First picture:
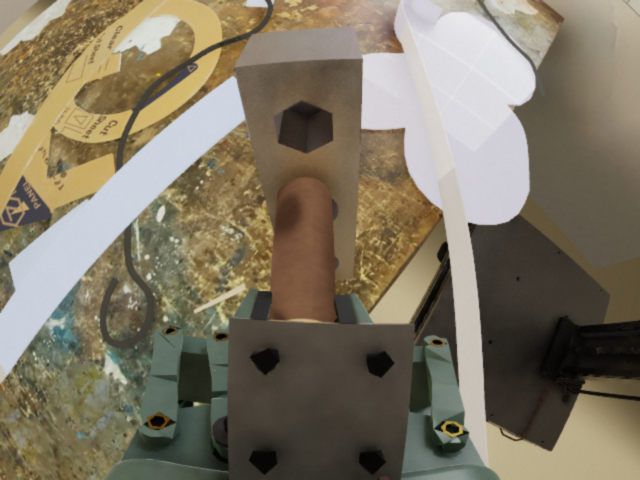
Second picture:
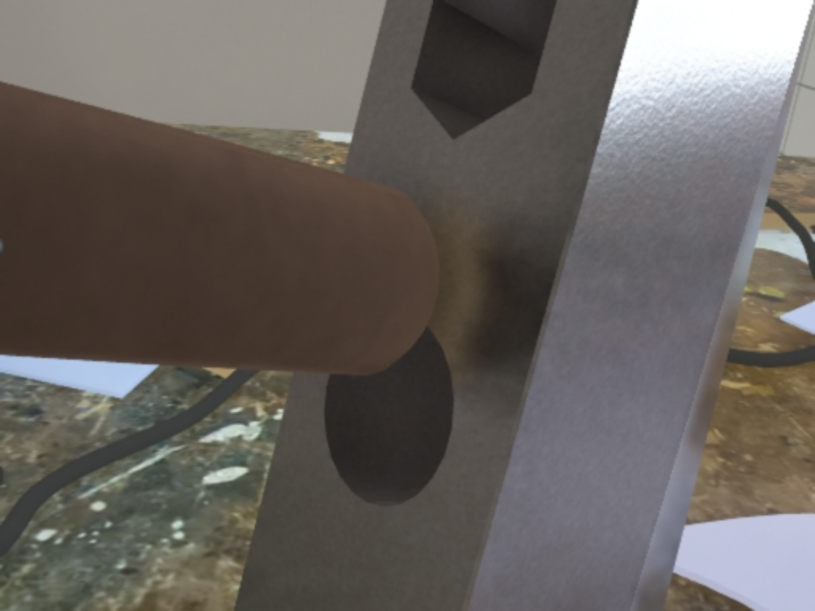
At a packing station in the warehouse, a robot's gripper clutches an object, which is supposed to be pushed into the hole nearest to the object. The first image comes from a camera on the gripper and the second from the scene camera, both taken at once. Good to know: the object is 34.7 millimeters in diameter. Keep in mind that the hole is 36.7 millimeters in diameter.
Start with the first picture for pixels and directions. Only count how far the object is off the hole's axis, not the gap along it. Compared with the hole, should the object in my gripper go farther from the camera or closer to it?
It should go farther from the camera.

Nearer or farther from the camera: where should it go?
farther

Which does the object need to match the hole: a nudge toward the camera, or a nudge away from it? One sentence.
It needs a nudge away from the camera.

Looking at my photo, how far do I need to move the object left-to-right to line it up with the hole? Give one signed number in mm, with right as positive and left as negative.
+5.9 mm

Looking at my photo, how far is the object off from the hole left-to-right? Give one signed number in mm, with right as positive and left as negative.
-5.9 mm
